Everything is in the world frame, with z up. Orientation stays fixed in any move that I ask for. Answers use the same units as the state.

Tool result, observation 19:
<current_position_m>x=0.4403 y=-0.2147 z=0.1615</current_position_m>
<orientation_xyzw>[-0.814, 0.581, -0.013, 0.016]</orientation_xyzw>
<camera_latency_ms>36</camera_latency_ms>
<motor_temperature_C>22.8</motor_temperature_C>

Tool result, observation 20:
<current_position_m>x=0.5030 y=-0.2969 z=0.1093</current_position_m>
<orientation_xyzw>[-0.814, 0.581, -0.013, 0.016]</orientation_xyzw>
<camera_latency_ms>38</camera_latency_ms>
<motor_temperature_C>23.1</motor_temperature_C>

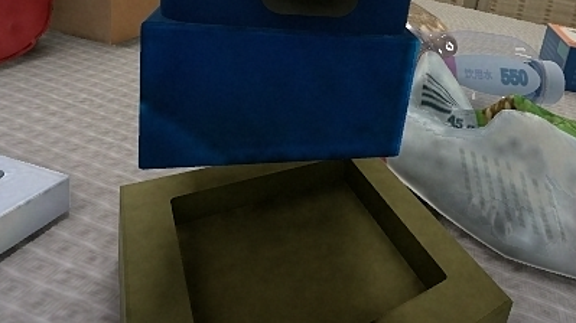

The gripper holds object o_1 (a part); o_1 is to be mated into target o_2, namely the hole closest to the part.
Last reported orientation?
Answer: [-0.814, 0.581, -0.013, 0.016]
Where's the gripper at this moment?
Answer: x=0.5030 y=-0.2969 z=0.1093
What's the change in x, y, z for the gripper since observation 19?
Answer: x=0.0627 y=-0.0822 z=-0.0522
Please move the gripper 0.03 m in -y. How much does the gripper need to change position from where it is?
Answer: x=0.0000 y=-0.0300 z=0.0000
